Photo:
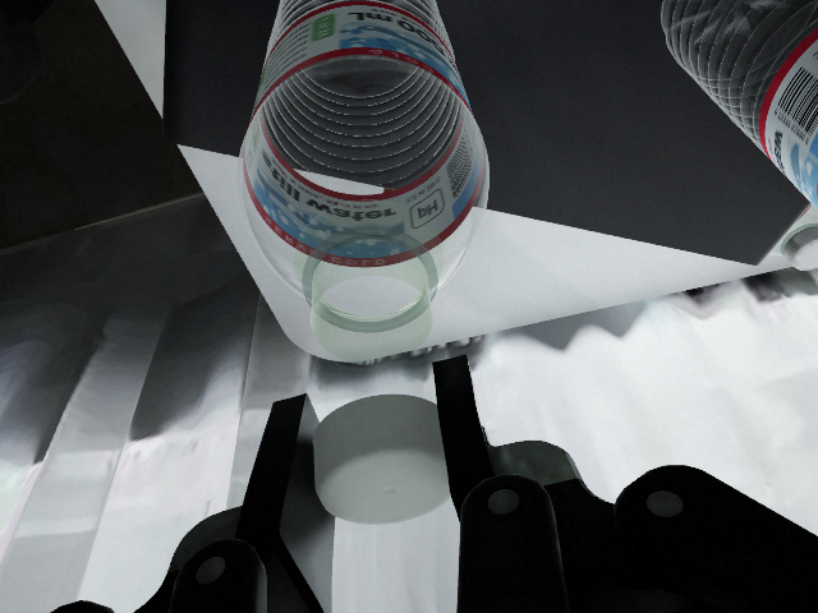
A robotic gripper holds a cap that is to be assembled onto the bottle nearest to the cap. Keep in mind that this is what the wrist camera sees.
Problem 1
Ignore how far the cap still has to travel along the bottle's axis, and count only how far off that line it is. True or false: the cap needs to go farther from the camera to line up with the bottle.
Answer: False
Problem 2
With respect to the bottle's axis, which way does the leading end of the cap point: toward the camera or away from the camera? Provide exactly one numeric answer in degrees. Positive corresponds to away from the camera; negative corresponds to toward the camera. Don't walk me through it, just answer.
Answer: 0
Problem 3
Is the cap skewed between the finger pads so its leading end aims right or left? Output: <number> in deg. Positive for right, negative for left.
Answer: 0
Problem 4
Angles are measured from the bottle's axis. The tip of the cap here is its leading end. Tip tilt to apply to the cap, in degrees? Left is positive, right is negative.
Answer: -3°
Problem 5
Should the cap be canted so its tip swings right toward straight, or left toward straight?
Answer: Right
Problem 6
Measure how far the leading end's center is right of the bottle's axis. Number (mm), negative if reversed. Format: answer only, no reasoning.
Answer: 1.2
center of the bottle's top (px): (370, 285)
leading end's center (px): (383, 439)
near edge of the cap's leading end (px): (381, 394)
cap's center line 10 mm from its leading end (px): (389, 484)
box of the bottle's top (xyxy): [301, 230, 437, 333]
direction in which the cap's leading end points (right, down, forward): [-0.13, -0.68, 0.73]
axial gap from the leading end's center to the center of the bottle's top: 26.8 mm
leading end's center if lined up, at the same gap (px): (374, 385)
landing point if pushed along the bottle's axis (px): (378, 340)
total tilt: 3°
